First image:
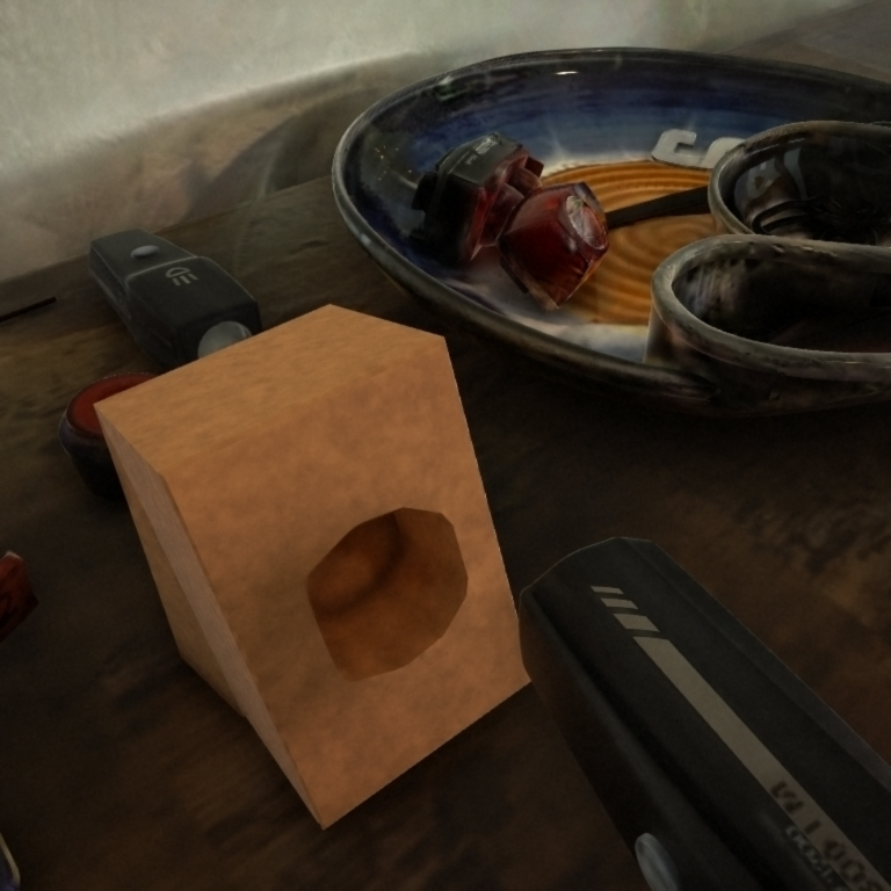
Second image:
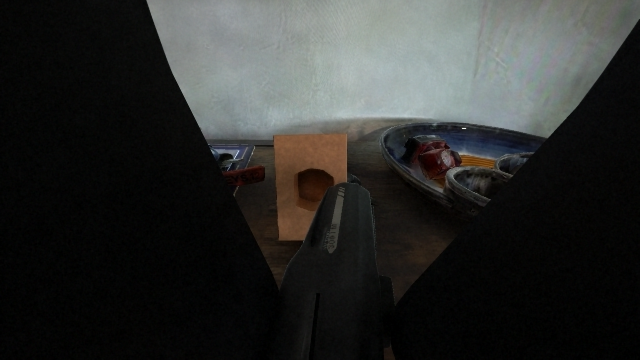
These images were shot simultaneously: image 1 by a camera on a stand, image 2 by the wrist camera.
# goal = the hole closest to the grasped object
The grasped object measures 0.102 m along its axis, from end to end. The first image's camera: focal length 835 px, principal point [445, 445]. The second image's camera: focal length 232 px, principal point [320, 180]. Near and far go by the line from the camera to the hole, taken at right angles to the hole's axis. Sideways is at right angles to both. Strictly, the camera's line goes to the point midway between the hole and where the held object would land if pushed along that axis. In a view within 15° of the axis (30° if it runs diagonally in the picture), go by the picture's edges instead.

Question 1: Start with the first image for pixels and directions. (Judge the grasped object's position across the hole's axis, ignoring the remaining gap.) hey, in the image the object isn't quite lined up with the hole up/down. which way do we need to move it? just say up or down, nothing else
down
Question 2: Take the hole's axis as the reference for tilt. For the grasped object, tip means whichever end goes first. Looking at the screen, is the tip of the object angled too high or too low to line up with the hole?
Too high
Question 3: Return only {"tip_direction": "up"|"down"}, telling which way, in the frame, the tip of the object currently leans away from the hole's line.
{"tip_direction": "up"}
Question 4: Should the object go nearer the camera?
Yes
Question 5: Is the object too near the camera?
No
